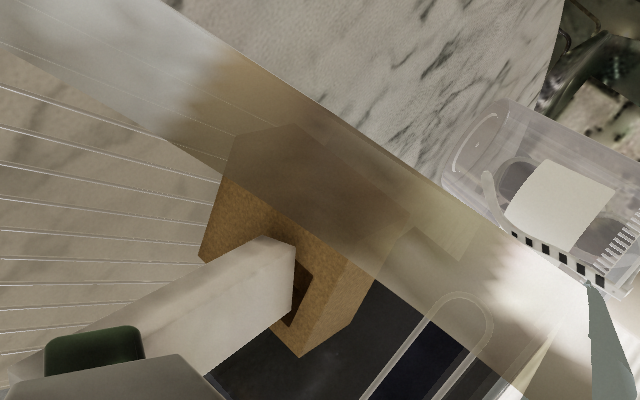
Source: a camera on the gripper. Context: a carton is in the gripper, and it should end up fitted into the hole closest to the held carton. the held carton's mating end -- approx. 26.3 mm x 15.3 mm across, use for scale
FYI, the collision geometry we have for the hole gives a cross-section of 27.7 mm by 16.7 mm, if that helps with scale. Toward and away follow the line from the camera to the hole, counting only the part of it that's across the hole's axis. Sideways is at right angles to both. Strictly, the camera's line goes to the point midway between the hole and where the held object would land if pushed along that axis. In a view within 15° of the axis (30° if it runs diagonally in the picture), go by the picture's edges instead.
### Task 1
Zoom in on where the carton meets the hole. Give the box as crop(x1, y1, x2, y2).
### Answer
crop(30, 70, 360, 400)
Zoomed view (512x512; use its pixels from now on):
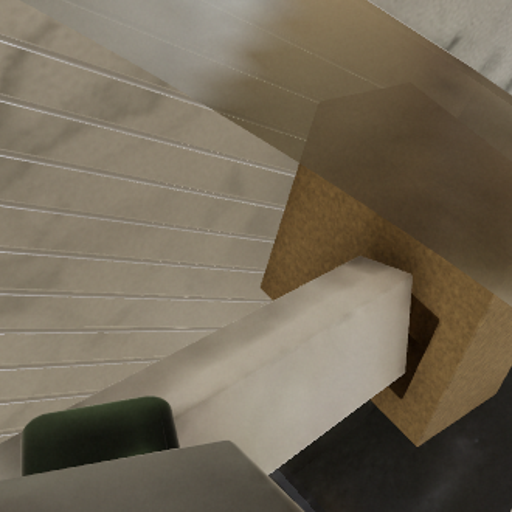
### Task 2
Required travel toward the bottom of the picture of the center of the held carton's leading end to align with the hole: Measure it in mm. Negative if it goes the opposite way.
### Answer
6.4
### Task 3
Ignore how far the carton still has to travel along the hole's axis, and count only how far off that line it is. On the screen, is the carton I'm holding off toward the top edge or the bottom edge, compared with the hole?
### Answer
top
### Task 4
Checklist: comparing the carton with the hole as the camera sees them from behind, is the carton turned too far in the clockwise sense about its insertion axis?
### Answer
No
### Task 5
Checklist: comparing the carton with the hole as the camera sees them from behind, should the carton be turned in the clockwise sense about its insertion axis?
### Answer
Yes
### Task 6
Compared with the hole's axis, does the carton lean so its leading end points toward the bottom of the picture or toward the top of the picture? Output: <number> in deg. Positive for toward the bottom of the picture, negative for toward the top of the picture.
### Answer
-4
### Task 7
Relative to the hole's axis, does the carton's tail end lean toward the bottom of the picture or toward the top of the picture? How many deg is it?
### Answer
Down, 4°
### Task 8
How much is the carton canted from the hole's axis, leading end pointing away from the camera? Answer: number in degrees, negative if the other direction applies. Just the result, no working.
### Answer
5
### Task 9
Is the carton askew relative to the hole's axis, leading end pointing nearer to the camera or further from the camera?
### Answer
Further
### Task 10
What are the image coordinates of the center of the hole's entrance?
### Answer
(396, 338)
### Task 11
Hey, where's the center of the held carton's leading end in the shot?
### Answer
(383, 313)
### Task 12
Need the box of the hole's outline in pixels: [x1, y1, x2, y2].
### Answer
[356, 273, 440, 400]
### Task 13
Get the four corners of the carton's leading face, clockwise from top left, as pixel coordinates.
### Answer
(360, 253), (414, 273), (406, 373), (354, 351)
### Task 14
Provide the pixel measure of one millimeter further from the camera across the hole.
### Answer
2.8
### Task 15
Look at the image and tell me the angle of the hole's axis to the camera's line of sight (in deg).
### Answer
49°
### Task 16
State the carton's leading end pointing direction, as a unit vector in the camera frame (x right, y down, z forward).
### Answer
[0.52, -0.27, 0.81]
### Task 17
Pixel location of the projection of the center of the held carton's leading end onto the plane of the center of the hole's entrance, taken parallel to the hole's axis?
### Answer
(387, 311)
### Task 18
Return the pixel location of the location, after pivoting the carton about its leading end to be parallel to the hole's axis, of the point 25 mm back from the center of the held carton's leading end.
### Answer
(303, 352)
